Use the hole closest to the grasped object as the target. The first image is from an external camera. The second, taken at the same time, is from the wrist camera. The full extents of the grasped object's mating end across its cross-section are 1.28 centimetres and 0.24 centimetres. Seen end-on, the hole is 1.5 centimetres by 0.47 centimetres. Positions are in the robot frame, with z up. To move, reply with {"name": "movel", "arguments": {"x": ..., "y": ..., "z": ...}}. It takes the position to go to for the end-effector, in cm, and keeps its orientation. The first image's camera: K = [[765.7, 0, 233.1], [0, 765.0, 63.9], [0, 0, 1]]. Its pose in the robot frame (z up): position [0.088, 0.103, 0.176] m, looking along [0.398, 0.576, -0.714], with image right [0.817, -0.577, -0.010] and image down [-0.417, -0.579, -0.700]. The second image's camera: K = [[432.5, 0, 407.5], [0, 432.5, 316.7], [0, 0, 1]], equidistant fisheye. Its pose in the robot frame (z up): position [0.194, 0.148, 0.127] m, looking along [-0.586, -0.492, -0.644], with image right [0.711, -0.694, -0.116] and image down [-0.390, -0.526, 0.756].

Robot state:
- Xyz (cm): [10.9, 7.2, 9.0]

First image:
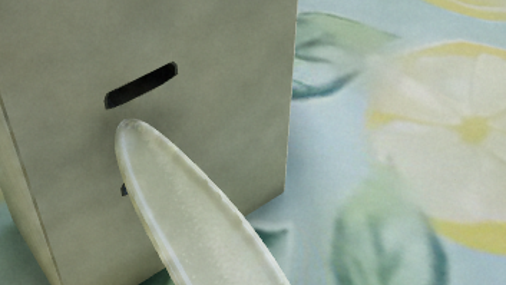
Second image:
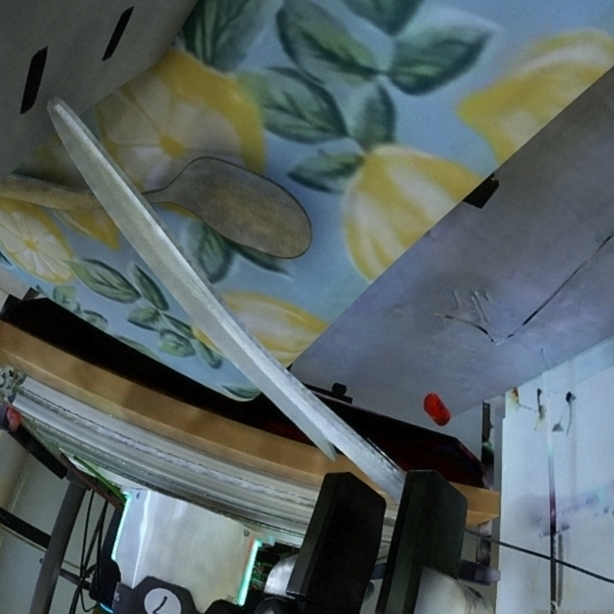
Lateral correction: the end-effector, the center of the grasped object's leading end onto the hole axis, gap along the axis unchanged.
{"name": "movel", "arguments": {"x": 11.5, "y": 7.2, "z": 9.4}}
